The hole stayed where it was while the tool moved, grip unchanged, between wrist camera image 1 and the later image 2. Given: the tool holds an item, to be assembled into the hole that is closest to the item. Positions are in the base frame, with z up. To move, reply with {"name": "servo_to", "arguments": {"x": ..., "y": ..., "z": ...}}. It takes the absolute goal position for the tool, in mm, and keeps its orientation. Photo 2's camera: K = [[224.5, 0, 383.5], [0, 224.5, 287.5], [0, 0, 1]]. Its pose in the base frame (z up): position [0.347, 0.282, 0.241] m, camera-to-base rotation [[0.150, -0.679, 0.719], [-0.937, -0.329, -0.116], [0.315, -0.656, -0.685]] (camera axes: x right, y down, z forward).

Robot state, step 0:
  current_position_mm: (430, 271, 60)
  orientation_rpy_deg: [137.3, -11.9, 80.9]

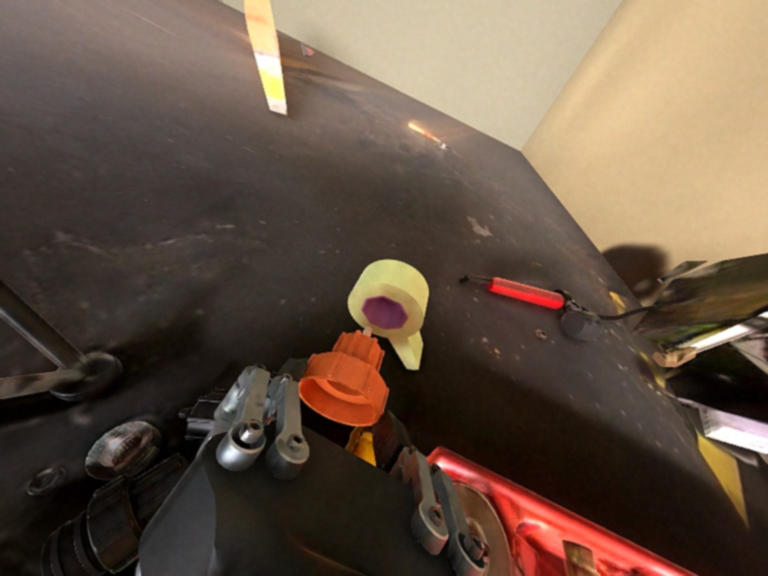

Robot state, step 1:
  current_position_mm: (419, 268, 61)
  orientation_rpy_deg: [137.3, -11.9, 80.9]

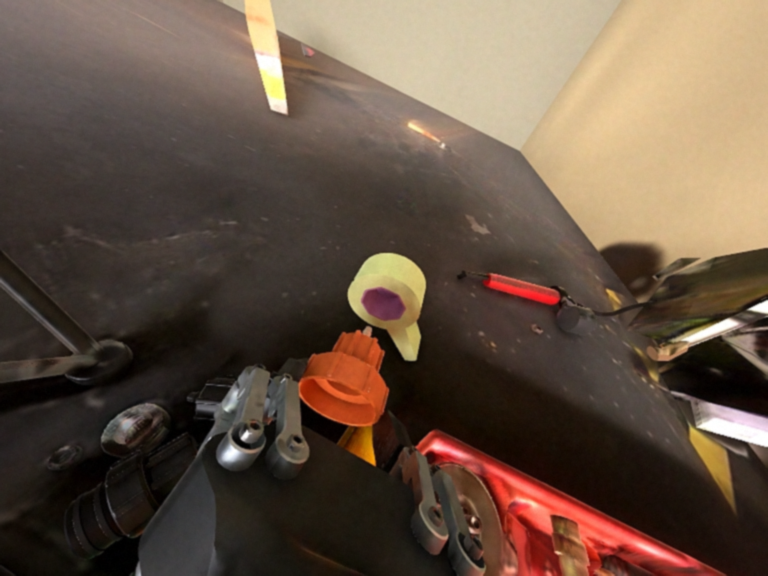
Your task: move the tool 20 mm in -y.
{"name": "servo_to", "arguments": {"x": 419, "y": 248, "z": 61}}

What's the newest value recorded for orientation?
[137.3, -11.9, 80.9]
